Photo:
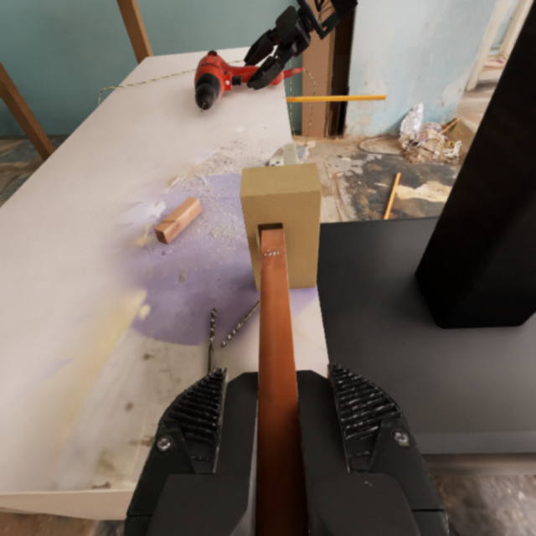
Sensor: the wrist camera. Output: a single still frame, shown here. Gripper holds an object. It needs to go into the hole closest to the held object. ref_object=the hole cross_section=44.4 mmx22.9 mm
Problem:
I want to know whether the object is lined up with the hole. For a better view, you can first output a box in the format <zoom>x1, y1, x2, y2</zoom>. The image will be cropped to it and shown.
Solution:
<zoom>120, 170, 420, 470</zoom>
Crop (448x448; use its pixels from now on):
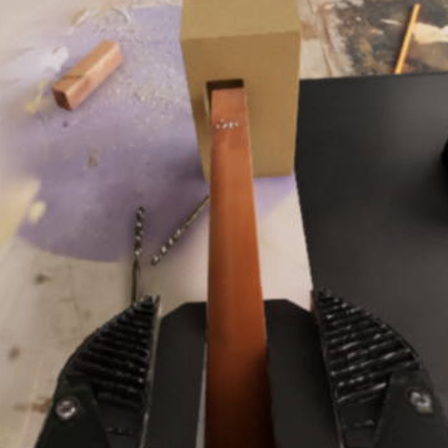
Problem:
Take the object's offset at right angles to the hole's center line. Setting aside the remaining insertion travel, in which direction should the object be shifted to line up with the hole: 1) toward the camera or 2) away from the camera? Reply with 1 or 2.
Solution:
1
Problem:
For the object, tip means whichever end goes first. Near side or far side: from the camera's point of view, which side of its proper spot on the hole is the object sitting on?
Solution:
Far side
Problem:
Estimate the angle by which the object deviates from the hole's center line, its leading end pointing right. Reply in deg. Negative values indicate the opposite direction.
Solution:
0
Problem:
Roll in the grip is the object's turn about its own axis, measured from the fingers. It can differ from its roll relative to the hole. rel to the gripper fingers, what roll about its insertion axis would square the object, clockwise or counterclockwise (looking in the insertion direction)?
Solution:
clockwise
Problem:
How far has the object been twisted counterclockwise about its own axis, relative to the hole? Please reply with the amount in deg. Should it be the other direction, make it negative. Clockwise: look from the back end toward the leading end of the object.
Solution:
1
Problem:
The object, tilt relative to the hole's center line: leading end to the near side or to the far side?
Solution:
far side
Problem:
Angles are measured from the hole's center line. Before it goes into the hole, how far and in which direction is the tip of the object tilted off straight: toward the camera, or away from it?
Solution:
8° away from the camera
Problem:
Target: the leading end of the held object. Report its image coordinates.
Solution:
(231, 118)
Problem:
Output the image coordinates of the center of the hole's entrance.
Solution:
(225, 109)
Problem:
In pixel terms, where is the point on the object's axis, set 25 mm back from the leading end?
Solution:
(232, 146)
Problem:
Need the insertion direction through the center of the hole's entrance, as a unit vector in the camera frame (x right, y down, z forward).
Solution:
[-0.02, -0.74, 0.67]
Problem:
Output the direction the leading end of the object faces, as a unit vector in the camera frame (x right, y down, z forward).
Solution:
[0.00, -0.64, 0.77]
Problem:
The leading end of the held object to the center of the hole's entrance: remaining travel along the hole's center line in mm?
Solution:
5.5 mm
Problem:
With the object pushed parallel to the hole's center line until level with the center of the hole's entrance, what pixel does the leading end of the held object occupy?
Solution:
(230, 111)
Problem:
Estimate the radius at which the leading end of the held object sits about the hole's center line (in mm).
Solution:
3.7
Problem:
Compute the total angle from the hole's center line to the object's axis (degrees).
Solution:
8
